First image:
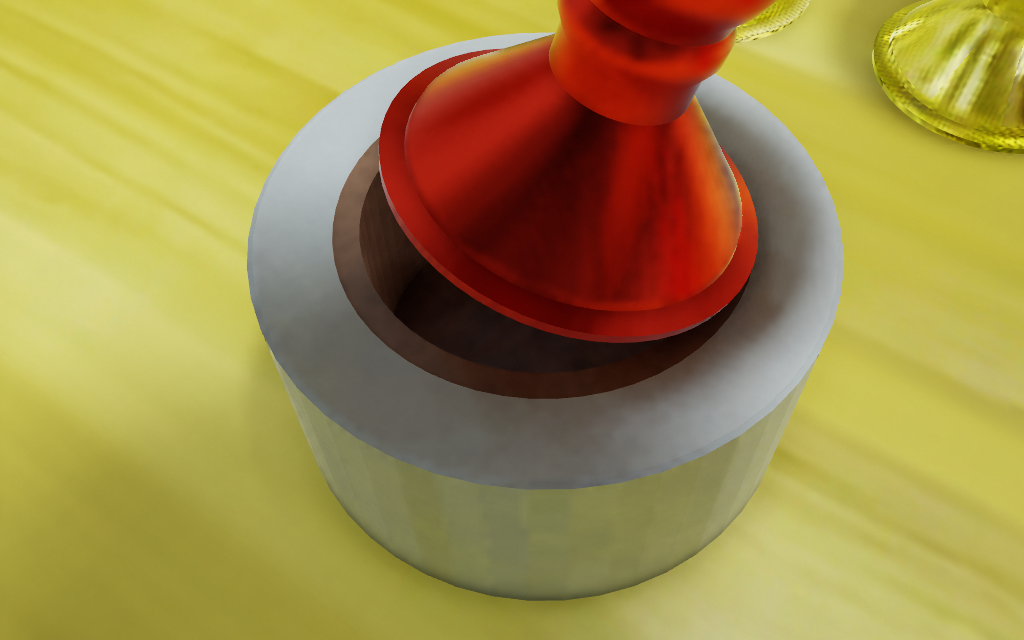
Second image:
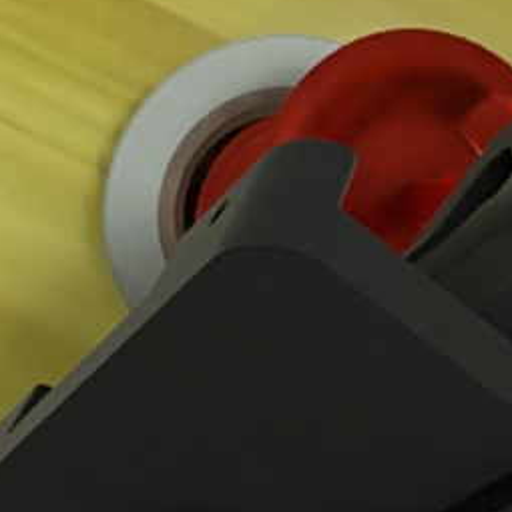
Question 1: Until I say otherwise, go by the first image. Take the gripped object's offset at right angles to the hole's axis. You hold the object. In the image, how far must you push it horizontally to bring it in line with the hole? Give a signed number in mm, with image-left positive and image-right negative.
+5 mm

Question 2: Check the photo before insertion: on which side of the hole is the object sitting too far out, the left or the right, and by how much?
The right, 5 mm

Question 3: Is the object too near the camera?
Yes

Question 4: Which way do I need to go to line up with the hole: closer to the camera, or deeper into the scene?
Deeper into the scene.

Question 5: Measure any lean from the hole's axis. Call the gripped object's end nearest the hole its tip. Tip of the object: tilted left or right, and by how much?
Left by 16°

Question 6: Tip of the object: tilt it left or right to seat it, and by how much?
Right by 16°

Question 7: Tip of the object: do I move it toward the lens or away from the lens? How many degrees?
Away from the lens, 3°
